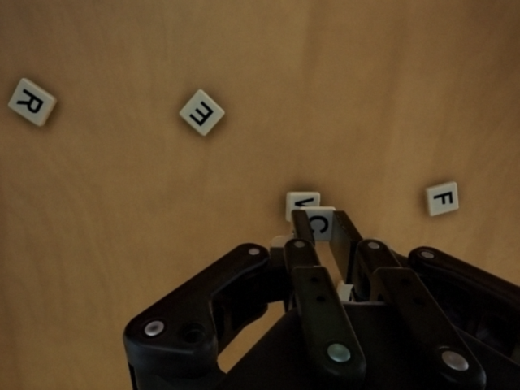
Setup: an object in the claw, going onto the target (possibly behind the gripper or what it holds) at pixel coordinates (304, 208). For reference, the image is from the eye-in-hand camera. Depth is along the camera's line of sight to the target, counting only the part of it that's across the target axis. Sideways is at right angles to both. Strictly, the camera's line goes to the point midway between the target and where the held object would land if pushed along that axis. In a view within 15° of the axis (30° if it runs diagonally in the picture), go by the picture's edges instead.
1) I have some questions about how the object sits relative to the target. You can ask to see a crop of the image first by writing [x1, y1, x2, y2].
[280, 180, 380, 280]
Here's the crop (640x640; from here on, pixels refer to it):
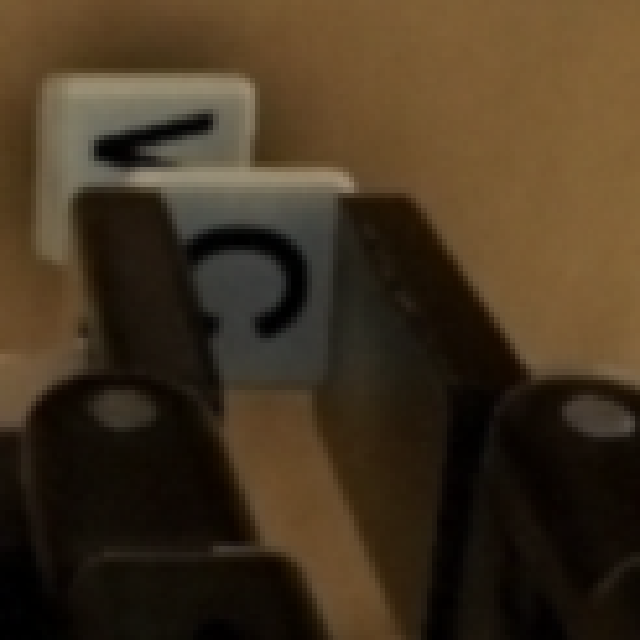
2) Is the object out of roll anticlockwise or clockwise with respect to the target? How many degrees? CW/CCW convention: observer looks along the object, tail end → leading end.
Anticlockwise, 0.2 degrees
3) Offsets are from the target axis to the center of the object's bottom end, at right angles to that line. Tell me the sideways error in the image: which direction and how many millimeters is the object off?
Right, 2.6 mm
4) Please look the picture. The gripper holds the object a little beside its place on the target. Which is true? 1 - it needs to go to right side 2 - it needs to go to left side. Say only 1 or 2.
2
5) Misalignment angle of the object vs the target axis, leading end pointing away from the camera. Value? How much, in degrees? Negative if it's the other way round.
+3.2
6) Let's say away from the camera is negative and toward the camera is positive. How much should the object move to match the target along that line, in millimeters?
+1.8 mm
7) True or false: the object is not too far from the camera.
False
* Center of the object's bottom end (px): (229, 270)
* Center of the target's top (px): (152, 180)
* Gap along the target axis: 20.6 mm
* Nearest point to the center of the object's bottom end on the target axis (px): (193, 266)
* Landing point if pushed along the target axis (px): (185, 183)
